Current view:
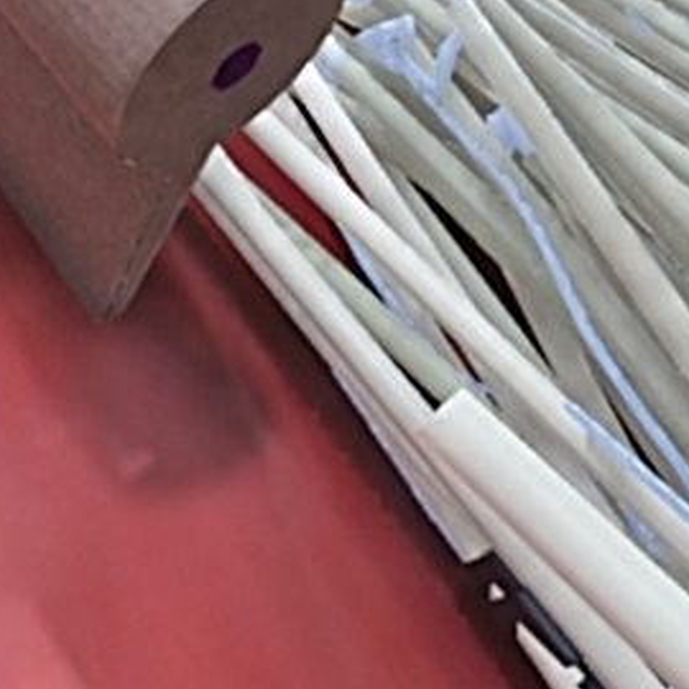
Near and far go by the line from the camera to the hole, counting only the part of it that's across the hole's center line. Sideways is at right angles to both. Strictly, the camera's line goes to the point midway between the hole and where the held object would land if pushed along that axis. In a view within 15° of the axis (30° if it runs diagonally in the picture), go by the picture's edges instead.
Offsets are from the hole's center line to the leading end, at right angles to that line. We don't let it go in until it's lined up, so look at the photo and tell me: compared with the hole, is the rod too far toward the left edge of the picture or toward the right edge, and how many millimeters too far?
Toward the left edge, 7 mm
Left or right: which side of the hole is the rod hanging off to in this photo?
left
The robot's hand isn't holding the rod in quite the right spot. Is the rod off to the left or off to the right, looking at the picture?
It's off to the left.
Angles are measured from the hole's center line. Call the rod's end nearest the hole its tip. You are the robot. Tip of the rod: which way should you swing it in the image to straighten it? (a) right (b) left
a
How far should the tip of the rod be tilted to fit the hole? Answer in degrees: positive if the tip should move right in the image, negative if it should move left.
+6°
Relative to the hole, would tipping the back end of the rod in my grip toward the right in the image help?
No
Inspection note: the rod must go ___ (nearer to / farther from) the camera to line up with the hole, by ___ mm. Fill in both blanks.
Farther from, 7 mm
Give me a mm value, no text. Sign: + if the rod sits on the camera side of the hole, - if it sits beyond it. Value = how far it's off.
7
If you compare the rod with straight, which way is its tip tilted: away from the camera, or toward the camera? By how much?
Away from the camera, 4 degrees
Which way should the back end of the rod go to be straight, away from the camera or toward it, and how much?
Away from the camera, 4 degrees.
